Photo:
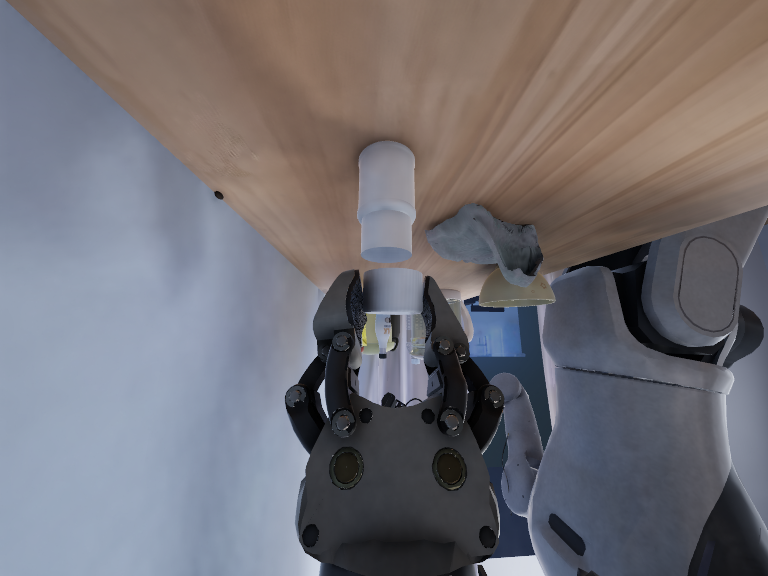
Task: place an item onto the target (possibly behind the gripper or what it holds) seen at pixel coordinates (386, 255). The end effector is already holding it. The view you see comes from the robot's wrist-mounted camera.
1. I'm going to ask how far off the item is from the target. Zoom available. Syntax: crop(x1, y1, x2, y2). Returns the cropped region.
crop(320, 220, 430, 330)
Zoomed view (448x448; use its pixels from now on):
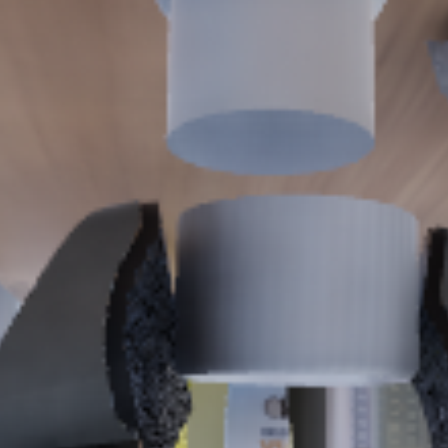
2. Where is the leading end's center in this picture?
[296, 223]
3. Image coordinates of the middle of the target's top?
[270, 145]
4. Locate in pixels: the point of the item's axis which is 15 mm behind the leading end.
[295, 320]
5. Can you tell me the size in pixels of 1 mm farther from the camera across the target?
2.1
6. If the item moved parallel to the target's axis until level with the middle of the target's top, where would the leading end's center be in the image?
[296, 149]
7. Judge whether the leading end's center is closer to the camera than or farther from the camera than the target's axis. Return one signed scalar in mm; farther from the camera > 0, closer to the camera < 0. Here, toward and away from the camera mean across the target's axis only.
2
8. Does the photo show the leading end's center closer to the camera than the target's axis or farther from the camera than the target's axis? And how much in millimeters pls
2 mm farther
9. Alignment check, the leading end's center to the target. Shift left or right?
left
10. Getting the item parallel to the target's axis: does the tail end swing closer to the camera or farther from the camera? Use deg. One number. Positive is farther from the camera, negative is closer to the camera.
-1
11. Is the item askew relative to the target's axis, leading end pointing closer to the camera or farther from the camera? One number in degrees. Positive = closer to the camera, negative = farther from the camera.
1
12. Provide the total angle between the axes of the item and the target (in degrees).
1
